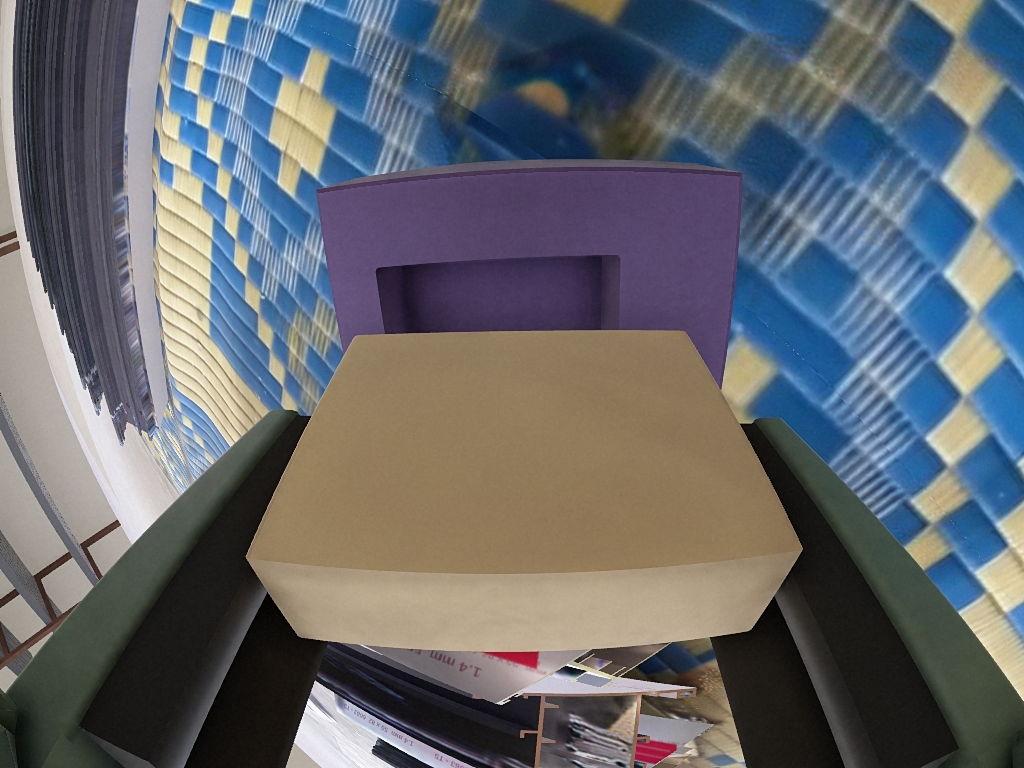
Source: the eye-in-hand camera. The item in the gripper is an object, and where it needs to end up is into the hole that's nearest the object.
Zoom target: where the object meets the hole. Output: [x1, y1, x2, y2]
[160, 138, 790, 768]
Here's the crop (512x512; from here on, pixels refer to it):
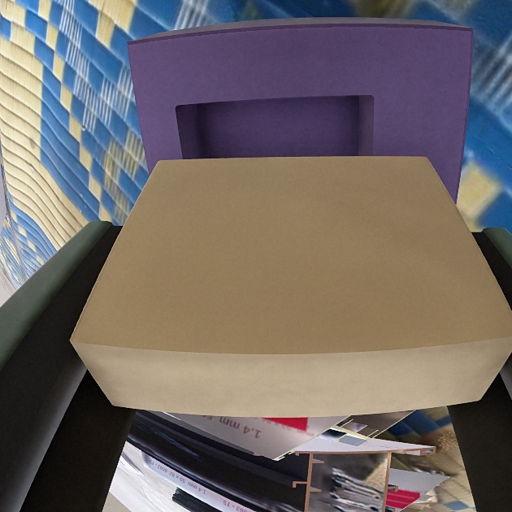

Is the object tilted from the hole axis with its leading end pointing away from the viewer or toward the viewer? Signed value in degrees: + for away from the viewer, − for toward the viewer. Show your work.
If it were straight, the object would be seen about 36° from end-on
It's seen about 43° from end-on
Its tail end leans 43 - 36 = 7° away from the viewer, so its leading end points toward the viewer
So: -7

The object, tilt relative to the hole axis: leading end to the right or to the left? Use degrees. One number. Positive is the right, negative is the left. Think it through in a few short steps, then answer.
Leading end at [293, 262]
30 mm back along its center line: [296, 393]
If it were straight, that would be at [296, 381]
The difference has a component of 0.8 px to the right
At about 6.71 px/mm, that's 0.8 / 6.71 = 0.1 mm
Its tail end leans asin(0.1 / 30) = 0° that way
So: 0

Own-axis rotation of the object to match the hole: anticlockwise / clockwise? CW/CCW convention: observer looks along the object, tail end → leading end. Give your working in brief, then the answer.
Across its leading end, its midline runs from [179, 262] to [408, 258]
Matched to the hole, that would run from [179, 264] to [409, 256]
So it's rolled about 2° clockwise
So: Anticlockwise

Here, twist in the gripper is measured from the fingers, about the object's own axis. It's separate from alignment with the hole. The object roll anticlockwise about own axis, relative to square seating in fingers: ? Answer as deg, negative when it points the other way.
1

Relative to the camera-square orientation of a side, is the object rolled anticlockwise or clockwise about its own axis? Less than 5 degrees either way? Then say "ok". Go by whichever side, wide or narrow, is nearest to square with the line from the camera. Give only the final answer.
ok
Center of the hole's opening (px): [279, 189]
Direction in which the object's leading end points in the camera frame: [0.00, -0.56, 0.83]
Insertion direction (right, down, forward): [0.01, -0.46, 0.89]
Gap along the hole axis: 33.1 mm
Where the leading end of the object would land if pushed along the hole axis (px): [292, 190]
